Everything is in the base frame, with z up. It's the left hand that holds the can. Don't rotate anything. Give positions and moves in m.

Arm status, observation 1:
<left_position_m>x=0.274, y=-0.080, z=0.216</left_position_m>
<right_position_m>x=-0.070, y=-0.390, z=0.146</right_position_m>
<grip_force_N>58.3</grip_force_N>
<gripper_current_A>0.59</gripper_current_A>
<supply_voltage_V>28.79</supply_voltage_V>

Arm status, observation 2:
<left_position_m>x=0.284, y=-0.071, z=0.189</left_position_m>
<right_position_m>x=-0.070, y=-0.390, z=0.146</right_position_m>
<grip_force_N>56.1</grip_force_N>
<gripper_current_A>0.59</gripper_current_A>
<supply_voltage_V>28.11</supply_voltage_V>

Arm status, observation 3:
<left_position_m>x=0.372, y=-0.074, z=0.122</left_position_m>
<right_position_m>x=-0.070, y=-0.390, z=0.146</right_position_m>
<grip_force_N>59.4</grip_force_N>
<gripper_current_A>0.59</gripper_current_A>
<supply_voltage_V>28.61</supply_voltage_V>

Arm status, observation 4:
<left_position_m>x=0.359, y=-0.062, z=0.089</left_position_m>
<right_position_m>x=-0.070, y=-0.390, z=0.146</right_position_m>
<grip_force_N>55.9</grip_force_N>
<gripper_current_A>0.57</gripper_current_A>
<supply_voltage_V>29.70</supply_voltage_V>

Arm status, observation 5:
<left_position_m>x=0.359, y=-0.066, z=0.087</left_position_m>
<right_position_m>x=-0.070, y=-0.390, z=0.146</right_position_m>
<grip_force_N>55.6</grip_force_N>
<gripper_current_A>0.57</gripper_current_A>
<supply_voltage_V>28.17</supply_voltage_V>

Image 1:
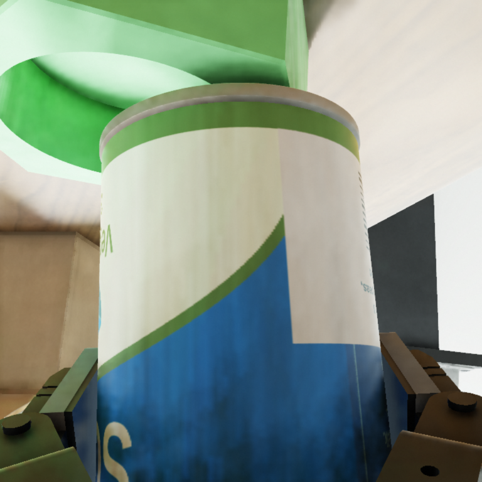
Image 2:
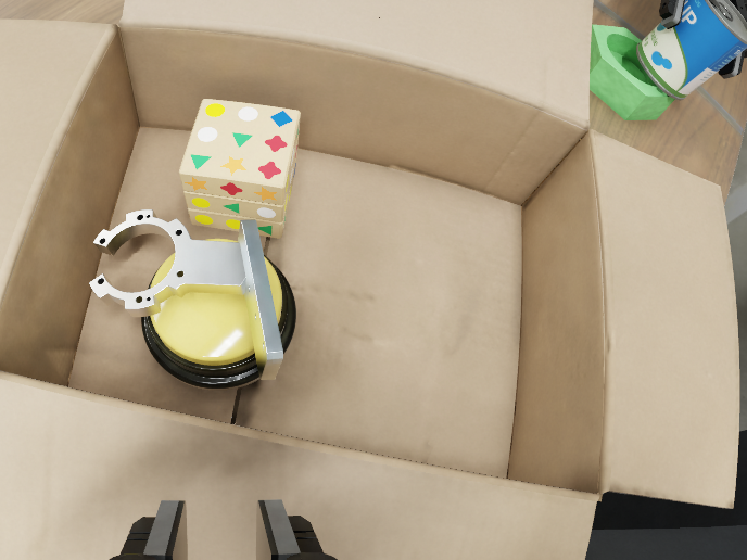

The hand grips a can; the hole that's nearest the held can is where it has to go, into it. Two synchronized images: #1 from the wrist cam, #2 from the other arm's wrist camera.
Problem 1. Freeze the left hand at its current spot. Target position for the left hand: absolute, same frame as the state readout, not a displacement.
x=0.359, y=-0.066, z=0.087
